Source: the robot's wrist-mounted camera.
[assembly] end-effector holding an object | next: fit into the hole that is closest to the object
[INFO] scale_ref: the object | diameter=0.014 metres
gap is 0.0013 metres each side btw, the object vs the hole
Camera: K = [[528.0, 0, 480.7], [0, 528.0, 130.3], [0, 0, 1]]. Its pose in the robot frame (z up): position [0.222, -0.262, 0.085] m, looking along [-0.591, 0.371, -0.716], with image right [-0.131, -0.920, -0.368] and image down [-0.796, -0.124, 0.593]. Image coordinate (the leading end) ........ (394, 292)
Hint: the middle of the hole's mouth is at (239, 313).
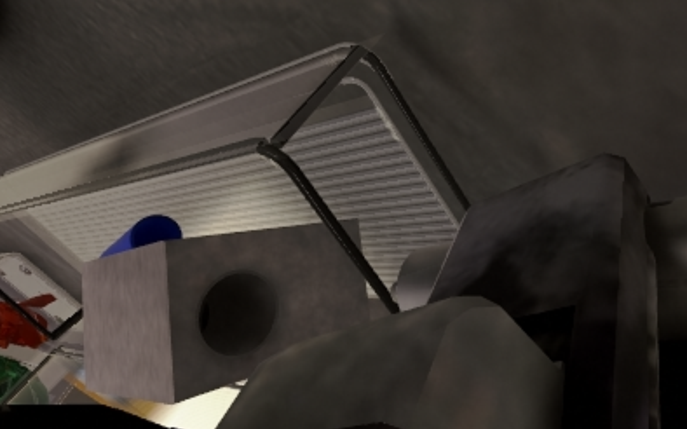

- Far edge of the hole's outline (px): (275, 310)
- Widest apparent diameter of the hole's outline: 86 px
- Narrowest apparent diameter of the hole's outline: 73 px
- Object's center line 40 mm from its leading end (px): (626, 272)
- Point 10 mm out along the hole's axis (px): (264, 311)
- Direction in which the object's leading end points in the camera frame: [-0.73, 0.25, 0.63]
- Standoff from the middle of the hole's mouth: 50.0 mm
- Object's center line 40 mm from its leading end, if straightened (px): (635, 272)
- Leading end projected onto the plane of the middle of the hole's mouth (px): (236, 305)

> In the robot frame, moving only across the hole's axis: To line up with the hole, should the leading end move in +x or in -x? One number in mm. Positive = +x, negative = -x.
-1.5

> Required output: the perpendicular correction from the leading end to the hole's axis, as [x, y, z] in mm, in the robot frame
[-1.5, -0.7, 0.7]

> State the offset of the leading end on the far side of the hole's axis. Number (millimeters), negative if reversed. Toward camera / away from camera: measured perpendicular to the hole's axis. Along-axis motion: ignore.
-0.8

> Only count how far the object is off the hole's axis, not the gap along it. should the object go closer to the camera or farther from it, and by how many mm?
farther from the camera, 0.8 mm

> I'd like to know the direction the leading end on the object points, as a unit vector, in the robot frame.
[-0.47, 0.88, -0.04]

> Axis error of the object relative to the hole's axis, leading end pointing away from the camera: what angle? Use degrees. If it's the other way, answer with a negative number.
3

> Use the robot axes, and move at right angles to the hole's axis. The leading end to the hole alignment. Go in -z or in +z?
+z

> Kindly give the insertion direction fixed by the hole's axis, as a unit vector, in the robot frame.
[-0.44, 0.90, 0.00]
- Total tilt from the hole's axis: 3°
